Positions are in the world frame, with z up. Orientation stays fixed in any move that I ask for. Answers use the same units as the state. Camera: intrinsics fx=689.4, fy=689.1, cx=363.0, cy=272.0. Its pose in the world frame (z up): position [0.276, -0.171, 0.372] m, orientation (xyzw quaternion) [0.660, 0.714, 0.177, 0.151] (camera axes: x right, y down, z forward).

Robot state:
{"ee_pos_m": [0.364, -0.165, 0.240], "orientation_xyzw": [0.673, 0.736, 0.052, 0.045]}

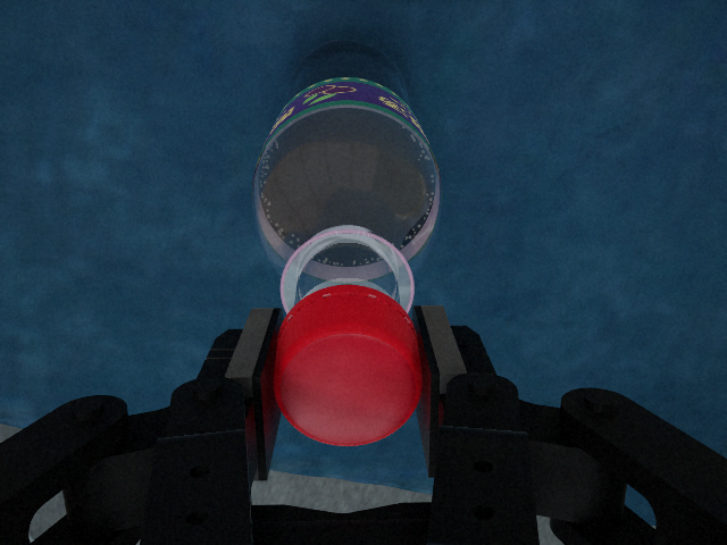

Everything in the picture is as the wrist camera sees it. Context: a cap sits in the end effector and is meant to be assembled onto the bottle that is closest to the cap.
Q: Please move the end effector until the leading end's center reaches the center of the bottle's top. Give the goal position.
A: [0.362, -0.165, 0.235]

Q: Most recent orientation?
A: [0.673, 0.736, 0.052, 0.045]

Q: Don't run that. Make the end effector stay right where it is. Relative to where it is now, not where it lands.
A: [0.000, 0.000, 0.000]
